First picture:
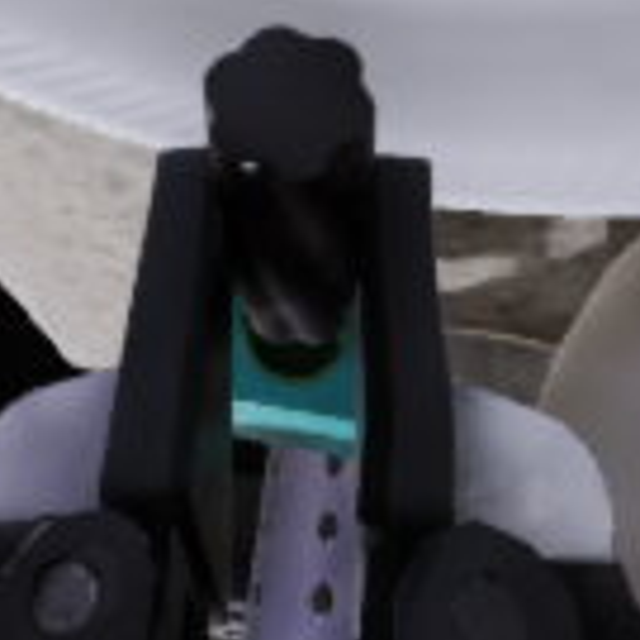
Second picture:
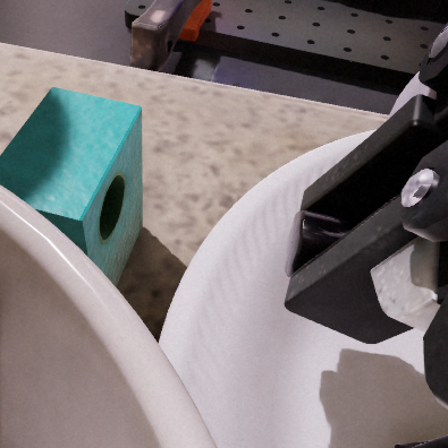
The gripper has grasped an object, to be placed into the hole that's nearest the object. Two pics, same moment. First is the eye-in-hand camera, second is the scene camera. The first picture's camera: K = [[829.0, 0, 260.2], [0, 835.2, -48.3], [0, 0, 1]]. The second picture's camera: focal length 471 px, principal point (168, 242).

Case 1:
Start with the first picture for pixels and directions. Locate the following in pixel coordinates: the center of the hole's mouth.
(293, 324)
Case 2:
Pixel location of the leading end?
(296, 284)
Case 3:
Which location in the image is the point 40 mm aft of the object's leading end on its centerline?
(277, 102)
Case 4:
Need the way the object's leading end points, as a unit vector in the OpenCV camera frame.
[0.07, 0.69, 0.72]
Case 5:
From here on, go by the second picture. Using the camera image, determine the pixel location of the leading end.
(289, 241)
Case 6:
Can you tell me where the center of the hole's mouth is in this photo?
(112, 207)
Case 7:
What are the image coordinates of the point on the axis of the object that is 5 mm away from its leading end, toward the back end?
(312, 247)
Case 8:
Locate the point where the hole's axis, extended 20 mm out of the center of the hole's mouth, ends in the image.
(190, 227)
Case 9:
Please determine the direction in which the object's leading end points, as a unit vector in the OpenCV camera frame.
[-0.96, -0.27, 0.12]
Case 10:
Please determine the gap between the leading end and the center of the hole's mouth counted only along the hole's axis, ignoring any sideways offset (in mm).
42.6 mm
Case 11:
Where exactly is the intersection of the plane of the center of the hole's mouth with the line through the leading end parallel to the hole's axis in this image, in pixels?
(104, 195)
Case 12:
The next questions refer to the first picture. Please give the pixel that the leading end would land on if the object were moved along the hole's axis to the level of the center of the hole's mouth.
(310, 383)
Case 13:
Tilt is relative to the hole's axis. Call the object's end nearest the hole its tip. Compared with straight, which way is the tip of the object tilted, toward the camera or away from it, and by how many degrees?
Toward the camera, 2°
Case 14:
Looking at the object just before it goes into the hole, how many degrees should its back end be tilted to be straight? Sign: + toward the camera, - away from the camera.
+2°
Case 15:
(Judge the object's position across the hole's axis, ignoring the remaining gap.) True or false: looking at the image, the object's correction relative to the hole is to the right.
False
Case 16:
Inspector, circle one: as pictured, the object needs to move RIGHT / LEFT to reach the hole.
Left
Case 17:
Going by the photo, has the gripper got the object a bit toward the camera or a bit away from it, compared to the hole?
A bit toward the camera, 9.6 mm.
